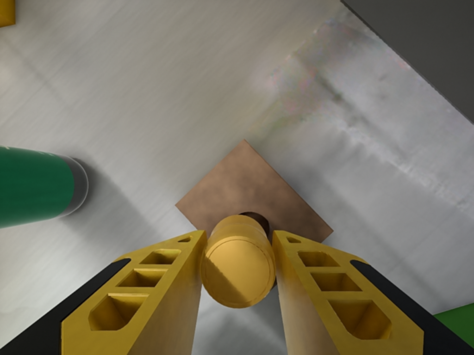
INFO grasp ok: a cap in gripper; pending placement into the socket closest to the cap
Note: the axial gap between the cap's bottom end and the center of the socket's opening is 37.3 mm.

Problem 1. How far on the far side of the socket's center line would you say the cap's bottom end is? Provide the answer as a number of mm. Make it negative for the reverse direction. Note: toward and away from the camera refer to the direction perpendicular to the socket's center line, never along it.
-6.1
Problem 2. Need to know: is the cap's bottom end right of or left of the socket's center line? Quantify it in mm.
7.5 mm left
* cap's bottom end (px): (238, 242)
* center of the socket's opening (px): (249, 235)
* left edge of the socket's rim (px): (226, 234)
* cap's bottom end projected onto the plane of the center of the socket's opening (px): (240, 227)
